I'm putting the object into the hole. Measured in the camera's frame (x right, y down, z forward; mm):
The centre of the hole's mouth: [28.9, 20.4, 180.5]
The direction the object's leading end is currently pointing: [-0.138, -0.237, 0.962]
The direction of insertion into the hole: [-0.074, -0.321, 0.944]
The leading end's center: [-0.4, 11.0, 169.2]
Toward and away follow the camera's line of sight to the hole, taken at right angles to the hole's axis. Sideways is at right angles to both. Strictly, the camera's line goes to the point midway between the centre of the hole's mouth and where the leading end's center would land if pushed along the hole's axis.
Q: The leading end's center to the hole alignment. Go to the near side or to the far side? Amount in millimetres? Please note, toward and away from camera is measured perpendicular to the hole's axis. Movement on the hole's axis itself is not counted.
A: far side, 22.0 mm
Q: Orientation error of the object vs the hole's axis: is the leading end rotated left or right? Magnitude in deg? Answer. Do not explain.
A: left, 5°
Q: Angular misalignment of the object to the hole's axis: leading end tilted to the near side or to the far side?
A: far side
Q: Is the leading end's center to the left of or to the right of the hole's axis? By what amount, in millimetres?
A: left, 23.6 mm
